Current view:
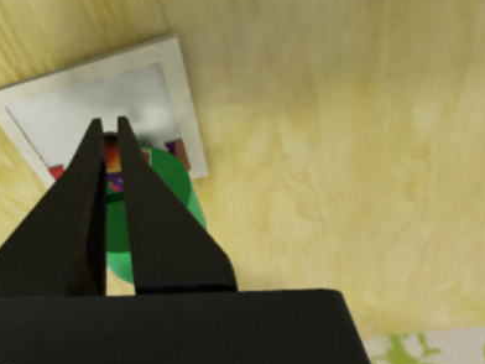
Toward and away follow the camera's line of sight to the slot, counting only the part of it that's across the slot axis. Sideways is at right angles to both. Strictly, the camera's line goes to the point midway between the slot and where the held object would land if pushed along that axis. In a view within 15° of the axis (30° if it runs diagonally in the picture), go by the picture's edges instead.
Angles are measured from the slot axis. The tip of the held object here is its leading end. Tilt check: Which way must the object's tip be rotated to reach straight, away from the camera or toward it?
The tip must be rotated 16° toward the camera.
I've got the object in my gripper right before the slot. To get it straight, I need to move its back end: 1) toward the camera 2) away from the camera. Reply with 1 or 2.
2
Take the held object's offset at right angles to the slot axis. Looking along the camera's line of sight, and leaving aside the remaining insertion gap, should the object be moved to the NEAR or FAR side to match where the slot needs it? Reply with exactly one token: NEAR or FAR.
FAR
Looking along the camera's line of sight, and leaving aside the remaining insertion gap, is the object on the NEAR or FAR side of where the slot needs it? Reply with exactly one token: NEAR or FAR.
NEAR
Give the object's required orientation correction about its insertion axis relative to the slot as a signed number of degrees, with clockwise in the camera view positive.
-13°
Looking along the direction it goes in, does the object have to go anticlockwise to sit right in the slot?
Yes
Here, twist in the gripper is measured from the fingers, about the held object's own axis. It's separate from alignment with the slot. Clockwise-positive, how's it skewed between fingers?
+11°
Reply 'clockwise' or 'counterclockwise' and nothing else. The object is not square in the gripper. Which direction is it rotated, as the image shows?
clockwise
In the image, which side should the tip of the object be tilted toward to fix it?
Right
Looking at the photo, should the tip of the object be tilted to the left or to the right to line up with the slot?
To the right.
